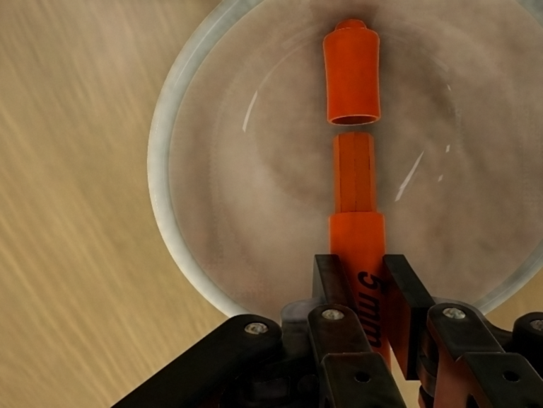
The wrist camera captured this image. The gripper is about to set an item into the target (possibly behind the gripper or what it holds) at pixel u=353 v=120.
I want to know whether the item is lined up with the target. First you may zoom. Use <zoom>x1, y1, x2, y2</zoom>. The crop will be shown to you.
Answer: <zoom>280, 80, 460, 260</zoom>
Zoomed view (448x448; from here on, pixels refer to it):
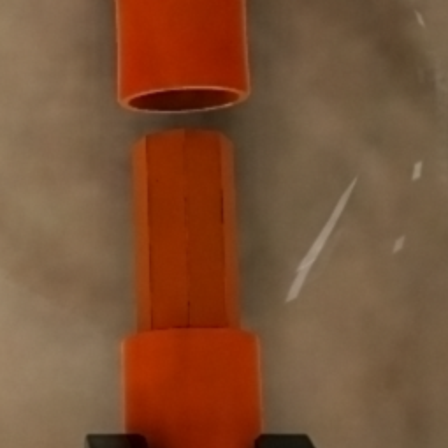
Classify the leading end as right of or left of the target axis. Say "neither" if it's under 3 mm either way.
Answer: neither
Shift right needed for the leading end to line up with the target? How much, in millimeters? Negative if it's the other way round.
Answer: 0.4
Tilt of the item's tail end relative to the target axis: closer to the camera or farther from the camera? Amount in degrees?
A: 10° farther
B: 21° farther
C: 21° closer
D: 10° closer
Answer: D
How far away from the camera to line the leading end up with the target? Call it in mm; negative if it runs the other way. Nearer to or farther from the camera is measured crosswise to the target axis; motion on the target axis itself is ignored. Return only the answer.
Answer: -2.3
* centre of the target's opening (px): (183, 100)
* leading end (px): (182, 145)
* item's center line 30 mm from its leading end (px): (189, 362)
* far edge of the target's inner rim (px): (183, 110)
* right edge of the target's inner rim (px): (240, 96)
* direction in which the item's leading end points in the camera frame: [0.00, -0.98, 0.22]
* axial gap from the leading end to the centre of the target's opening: 5.7 mm
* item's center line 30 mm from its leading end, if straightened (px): (190, 366)
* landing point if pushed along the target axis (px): (180, 103)
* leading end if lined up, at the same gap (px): (185, 142)
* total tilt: 10°
